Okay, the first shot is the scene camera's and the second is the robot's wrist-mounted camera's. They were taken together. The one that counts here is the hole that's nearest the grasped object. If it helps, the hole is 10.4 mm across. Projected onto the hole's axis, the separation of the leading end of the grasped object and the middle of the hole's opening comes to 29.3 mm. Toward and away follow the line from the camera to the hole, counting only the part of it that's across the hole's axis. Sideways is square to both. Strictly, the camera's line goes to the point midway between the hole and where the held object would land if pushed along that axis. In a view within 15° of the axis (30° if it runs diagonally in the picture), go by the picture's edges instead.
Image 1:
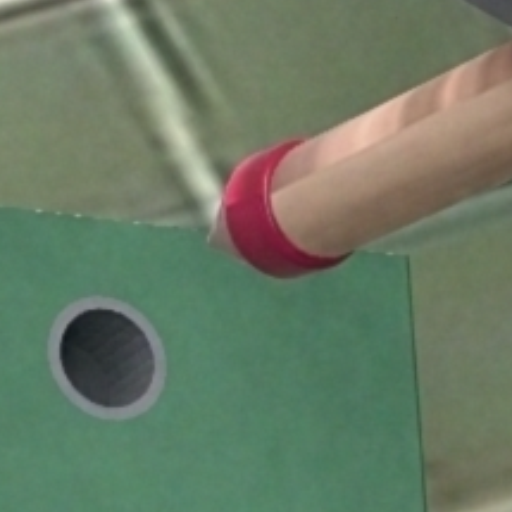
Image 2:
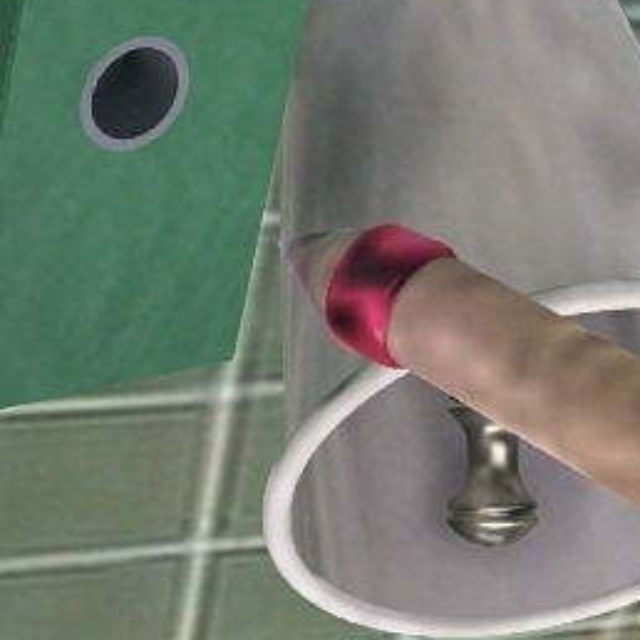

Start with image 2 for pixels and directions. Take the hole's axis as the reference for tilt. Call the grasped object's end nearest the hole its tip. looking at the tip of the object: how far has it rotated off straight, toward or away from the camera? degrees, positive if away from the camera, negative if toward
-4°

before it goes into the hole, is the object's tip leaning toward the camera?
yes

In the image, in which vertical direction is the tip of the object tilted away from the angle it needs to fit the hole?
Down

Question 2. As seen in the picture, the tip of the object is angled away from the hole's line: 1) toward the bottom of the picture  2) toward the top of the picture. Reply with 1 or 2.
1

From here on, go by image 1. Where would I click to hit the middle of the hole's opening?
(107, 357)

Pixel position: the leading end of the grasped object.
(211, 242)

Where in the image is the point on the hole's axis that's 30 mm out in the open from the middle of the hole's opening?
(244, 260)

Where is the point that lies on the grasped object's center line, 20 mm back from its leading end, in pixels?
(318, 195)

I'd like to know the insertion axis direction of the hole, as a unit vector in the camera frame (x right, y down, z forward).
[-0.46, 0.30, 0.83]

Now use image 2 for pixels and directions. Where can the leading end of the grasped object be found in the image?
(281, 240)

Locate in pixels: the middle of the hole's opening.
(135, 93)

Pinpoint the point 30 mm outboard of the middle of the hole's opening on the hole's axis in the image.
(305, 212)

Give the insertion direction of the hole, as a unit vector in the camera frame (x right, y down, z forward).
[-0.71, -0.32, 0.63]

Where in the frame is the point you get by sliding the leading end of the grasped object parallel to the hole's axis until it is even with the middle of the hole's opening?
(117, 121)

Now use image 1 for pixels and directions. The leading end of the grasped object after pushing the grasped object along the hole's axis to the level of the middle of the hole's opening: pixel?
(79, 339)

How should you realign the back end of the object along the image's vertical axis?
Tilt it up

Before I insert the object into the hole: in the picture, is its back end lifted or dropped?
Dropped

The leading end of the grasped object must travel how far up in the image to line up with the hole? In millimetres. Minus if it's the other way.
-3.1

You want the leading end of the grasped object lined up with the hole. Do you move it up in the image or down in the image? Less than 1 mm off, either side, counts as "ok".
Down
